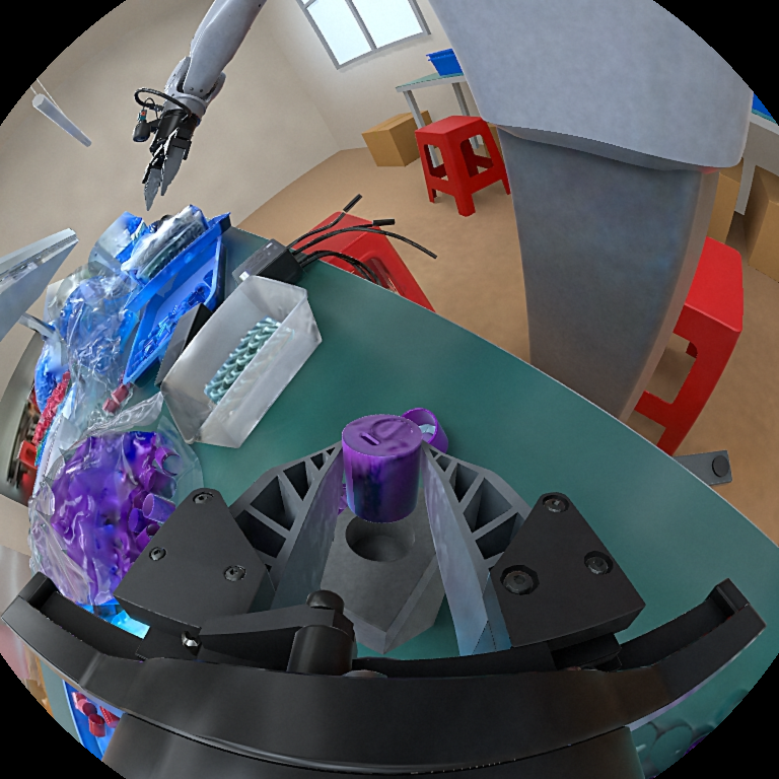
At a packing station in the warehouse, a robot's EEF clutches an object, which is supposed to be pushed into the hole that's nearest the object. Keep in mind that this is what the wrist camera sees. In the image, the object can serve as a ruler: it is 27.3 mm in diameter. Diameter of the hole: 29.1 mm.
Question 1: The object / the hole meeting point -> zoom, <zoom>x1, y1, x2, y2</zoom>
<zoom>250, 400, 480, 630</zoom>
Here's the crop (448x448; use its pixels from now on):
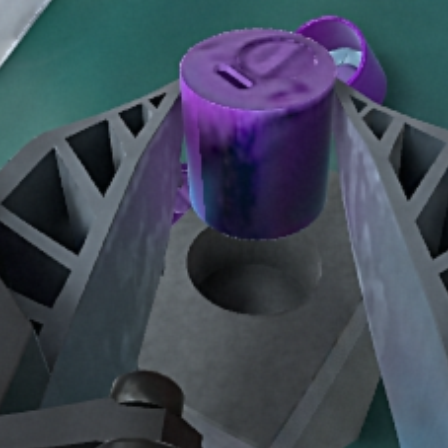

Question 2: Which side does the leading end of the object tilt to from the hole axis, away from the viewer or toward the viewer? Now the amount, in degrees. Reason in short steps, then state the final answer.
Leading end at [258, 192]
30 mm back along its center line: [258, 65]
If it were straight, that would be at [267, 65]
The difference has a component of 0.0 px away from the viewer
At about 3.01 px/mm, that's 0.0 / 3.01 = 0.0 mm
Its rear end leans asin(0.0 / 30) = 0° that way
Answer: 0°

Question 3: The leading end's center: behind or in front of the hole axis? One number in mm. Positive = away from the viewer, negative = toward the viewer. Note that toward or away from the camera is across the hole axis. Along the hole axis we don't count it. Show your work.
Leading end at [258, 192], hole at [254, 261]
Gap along the axis ≈ 19.0 mm
Pushed straight in, it lands at [254, 253]
Its miss has a component of 8.1 px away from the viewer
Scale that way ≈ 3.38 px/mm
Offset = 8.1 / 3.38 = 2.4 mm
Answer: 2.4

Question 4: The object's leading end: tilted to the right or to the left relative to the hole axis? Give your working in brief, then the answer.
Leading end at [258, 192]
30 mm back along its center line: [258, 65]
If it were straight, that would be at [267, 65]
The difference has a component of 9.1 px to the left
At about 5.75 px/mm, that's 9.1 / 5.75 = 1.6 mm
Its rear end leans asin(1.6 / 30) = 3° that way, so its leading end points to the right
Answer: Right

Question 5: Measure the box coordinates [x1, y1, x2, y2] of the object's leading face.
[190, 149, 326, 241]

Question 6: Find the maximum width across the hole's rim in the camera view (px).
135

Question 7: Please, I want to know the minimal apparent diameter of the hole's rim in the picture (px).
99

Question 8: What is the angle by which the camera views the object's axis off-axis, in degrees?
47

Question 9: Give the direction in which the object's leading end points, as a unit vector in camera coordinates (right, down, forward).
[-0.01, 0.91, 0.40]
